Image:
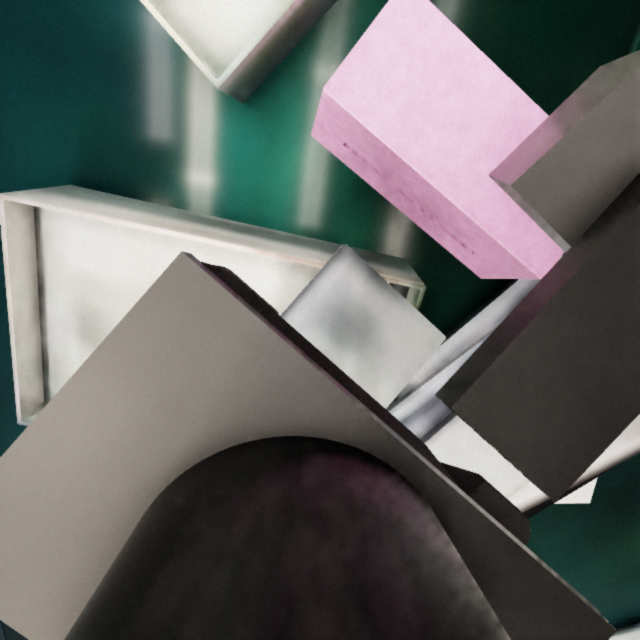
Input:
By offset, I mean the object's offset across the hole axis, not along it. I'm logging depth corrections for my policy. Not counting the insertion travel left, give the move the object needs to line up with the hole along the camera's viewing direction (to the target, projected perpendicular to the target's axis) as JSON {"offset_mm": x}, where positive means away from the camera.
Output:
{"offset_mm": -28.0}

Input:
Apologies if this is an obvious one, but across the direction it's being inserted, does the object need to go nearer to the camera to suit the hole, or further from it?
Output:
nearer

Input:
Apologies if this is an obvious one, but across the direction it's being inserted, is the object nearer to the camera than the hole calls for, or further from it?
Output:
further

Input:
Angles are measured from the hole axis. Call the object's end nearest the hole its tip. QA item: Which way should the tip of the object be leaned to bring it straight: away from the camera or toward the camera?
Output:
The tip should be leaned 3° toward the camera.

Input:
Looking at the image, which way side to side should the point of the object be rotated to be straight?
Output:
Left

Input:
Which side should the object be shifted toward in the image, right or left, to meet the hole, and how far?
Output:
Left, 16.6 mm

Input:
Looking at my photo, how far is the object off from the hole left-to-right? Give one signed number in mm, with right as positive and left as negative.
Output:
+16.6 mm

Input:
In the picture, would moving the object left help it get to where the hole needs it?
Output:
Yes
